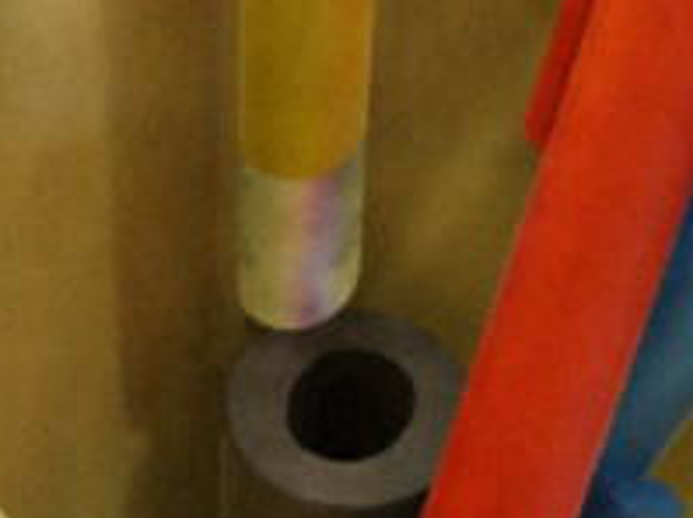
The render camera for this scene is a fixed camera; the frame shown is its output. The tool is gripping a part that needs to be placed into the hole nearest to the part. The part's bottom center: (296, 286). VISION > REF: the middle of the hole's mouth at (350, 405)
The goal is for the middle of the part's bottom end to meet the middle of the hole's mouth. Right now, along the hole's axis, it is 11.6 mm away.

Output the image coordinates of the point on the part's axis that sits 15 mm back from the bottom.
(302, 126)
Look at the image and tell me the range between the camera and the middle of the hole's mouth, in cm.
25.0 cm
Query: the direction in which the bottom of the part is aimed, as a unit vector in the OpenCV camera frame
[-0.05, 0.63, 0.77]
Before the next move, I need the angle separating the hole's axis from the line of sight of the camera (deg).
38
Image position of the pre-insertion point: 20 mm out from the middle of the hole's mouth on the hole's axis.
(366, 204)
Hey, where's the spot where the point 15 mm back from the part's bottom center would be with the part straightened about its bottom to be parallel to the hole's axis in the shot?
(305, 127)
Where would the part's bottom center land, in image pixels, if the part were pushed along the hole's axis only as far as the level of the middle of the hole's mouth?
(290, 399)
